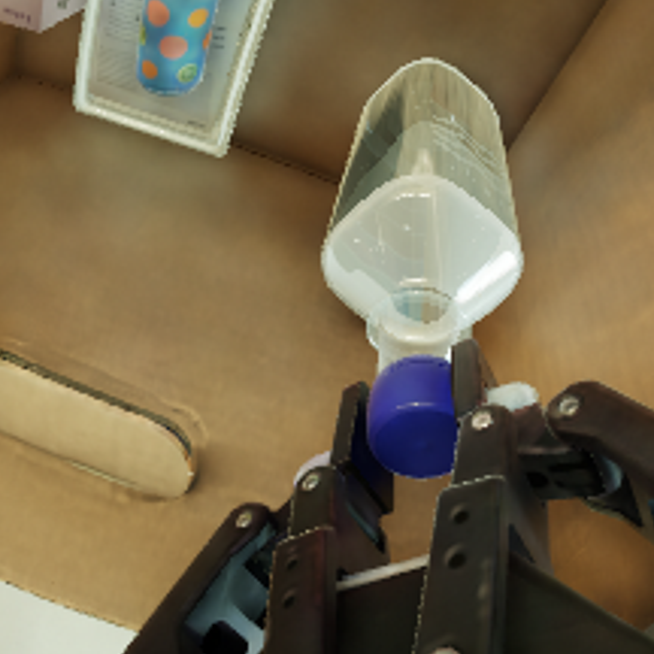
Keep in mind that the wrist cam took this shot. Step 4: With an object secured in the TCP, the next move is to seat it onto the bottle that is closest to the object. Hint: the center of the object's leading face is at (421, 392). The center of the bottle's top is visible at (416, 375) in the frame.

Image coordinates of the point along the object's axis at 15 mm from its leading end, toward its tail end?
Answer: (422, 428)
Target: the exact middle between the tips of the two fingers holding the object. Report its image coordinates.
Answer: (420, 385)
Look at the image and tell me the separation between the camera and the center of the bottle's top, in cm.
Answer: 16.6 cm
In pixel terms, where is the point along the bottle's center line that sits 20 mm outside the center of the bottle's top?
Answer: (413, 432)
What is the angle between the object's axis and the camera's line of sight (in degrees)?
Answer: 40
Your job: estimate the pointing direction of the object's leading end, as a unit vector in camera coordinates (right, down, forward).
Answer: [-0.04, -0.53, 0.85]
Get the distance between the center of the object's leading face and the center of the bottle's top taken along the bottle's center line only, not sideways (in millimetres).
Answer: 6.2
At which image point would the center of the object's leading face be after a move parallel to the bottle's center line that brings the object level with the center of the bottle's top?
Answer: (421, 375)
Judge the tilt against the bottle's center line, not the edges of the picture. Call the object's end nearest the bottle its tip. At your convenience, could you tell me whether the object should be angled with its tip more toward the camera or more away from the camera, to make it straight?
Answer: Toward
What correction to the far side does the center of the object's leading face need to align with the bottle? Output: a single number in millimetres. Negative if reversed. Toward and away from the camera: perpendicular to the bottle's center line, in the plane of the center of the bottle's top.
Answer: -0.1
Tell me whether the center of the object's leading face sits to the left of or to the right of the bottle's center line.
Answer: right
